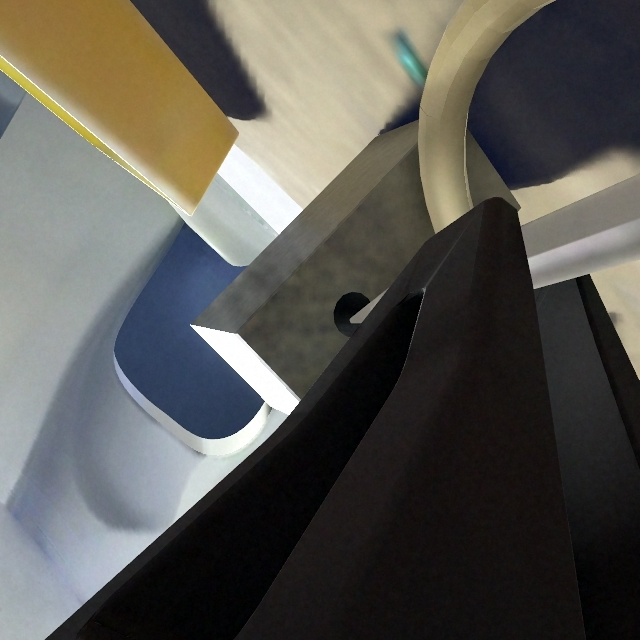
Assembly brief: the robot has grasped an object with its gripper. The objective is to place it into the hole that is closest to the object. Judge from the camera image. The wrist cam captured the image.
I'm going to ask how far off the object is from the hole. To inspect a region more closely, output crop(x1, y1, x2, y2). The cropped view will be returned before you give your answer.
crop(290, 270, 400, 380)
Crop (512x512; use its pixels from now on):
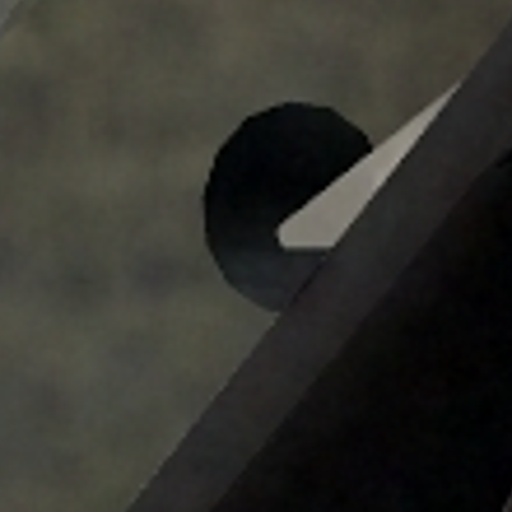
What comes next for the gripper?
Tilt the object's back end 12° down in the image, pivoting on its leading end. Move the object 1 mm up in the image and 2 mm farther from the camera. Then guide it straight in.
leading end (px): (289, 235)
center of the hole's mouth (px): (297, 208)
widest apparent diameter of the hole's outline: 212 px
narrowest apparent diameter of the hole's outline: 184 px
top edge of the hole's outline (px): (307, 101)
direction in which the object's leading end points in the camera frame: [-0.42, 0.17, 0.89]
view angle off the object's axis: 29°
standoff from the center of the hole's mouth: 3 mm
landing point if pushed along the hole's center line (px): (254, 231)
